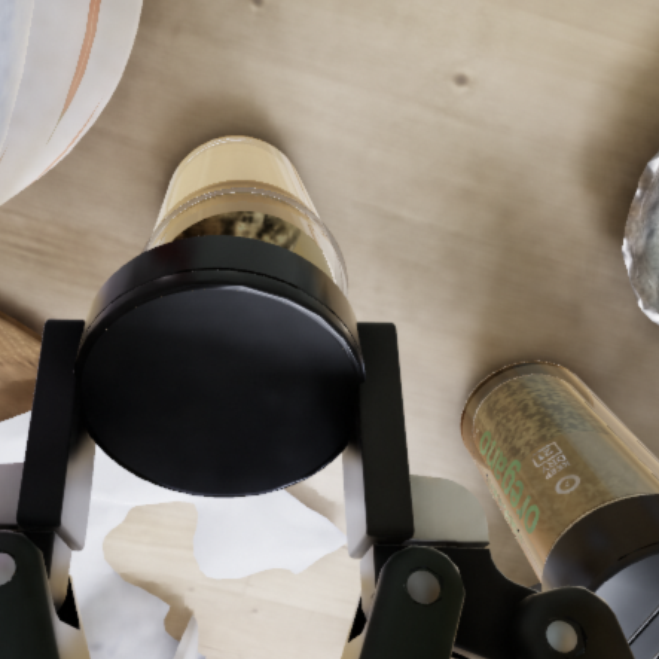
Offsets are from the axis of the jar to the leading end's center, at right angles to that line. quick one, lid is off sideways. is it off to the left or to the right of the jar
to the left
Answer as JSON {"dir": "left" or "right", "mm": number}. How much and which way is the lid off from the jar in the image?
{"dir": "left", "mm": 4.3}
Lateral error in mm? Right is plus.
-4.3 mm
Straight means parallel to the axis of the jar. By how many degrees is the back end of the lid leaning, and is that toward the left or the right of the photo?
2°, toward the left.
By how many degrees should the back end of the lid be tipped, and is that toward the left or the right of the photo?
2°, toward the right.
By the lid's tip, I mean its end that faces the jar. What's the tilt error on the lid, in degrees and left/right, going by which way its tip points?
2° right
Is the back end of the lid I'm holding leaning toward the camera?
No.
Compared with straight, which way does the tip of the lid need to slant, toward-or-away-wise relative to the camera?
Away from the camera
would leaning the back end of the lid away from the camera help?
no
